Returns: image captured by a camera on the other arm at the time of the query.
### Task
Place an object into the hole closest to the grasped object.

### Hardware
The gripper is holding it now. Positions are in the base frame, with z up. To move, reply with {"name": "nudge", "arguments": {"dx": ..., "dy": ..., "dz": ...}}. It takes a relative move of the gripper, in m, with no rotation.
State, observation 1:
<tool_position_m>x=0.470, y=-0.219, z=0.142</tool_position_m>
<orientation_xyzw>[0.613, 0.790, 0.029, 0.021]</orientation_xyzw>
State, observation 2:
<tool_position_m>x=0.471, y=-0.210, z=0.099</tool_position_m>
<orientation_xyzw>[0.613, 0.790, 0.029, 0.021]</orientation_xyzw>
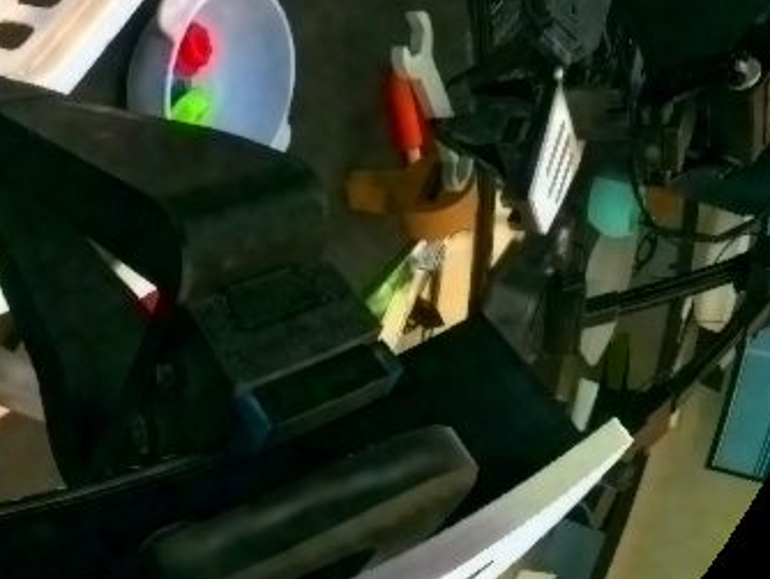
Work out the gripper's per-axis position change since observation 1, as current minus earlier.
x=0.001, y=0.009, z=-0.043
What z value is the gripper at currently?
0.099
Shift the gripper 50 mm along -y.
{"name": "nudge", "arguments": {"dx": 0.000, "dy": -0.050, "dz": 0.000}}
